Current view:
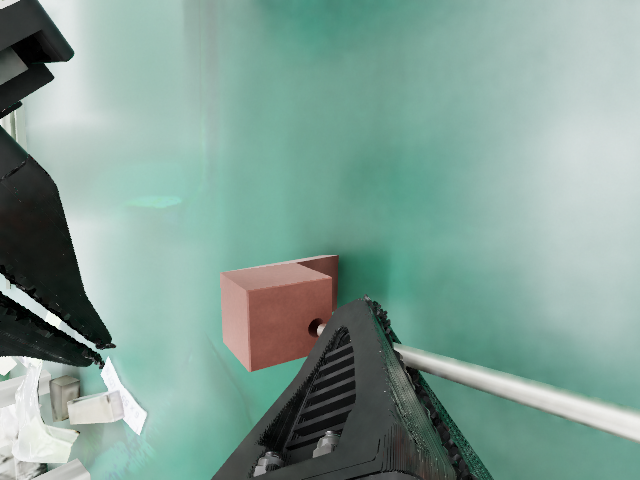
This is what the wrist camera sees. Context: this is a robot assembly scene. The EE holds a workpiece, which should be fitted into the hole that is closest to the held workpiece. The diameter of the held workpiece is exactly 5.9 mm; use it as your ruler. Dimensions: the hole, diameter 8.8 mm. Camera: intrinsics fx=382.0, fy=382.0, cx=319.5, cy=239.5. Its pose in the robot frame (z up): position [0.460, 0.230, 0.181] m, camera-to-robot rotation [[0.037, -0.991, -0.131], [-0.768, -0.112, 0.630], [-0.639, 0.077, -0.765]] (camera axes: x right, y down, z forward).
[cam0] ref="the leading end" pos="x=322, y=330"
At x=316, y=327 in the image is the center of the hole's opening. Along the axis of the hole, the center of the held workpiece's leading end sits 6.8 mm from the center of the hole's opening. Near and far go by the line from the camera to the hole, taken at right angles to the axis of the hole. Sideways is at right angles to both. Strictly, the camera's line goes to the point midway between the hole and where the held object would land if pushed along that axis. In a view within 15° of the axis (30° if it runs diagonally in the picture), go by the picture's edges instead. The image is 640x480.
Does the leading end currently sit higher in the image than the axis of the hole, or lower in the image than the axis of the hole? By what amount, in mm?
0 mm
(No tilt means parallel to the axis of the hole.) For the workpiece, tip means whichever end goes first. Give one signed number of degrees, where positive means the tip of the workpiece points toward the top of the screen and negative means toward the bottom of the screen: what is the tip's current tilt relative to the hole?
-8
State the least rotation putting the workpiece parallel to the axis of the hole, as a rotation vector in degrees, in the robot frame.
[-1, -3, -9]
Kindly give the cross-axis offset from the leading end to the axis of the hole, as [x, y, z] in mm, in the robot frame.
[-1.4, -0.5, -1.4]
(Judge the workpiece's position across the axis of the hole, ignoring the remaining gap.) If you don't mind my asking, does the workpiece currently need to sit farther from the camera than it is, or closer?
farther
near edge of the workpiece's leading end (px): x=317, y=327
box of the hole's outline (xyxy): [308, 317, 325, 337]
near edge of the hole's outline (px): x=309, y=323
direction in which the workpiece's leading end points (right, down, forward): [-0.53, 0.04, 0.85]
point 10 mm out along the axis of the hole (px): x=329, y=335
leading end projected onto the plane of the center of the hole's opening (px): x=314, y=325
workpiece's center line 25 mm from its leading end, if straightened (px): x=357, y=352
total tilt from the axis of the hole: 10 degrees
